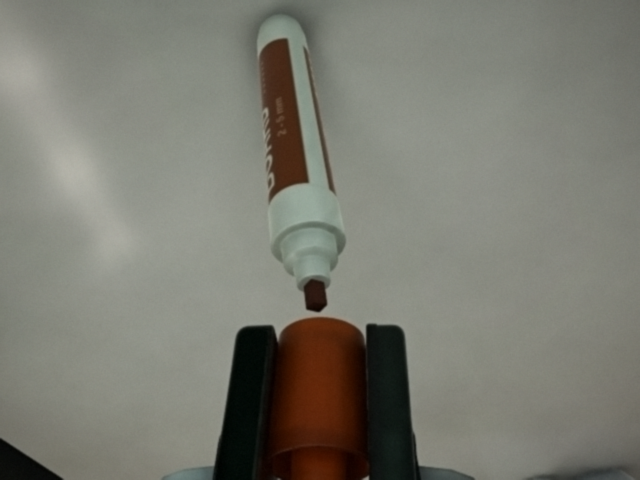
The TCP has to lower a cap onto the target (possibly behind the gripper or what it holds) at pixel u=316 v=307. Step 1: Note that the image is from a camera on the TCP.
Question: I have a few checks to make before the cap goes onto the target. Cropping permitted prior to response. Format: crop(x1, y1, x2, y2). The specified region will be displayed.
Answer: crop(220, 260, 440, 480)
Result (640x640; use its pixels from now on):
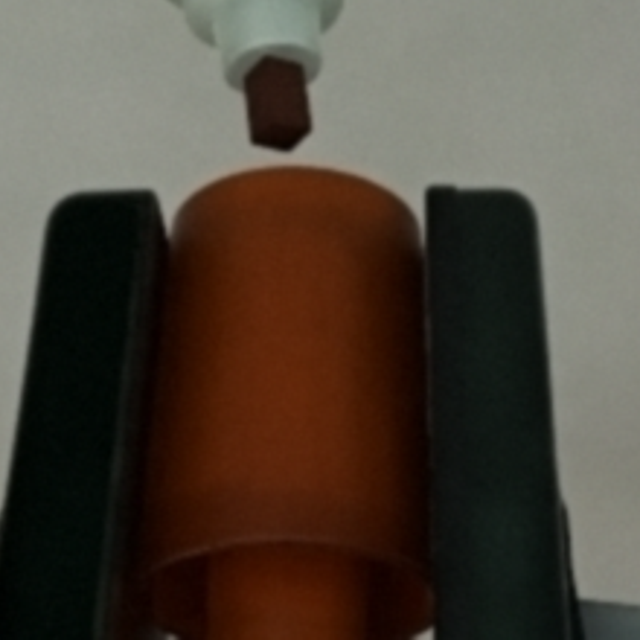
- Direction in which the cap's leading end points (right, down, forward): [0.02, -0.73, 0.68]
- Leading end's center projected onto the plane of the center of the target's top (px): [285, 152]

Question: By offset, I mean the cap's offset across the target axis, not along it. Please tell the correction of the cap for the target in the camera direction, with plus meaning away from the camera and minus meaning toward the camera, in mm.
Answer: -2 mm
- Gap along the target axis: 7 mm
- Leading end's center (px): [296, 235]

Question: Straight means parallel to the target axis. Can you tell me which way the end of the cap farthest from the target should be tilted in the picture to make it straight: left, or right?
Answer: Right

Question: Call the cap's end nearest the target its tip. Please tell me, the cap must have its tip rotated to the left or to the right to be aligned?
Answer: To the left.
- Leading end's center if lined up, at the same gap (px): [293, 222]

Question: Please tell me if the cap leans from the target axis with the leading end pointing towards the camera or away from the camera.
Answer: Away

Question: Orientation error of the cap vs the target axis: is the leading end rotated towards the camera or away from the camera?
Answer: Away
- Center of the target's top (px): [282, 138]
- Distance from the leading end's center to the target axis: 2 mm
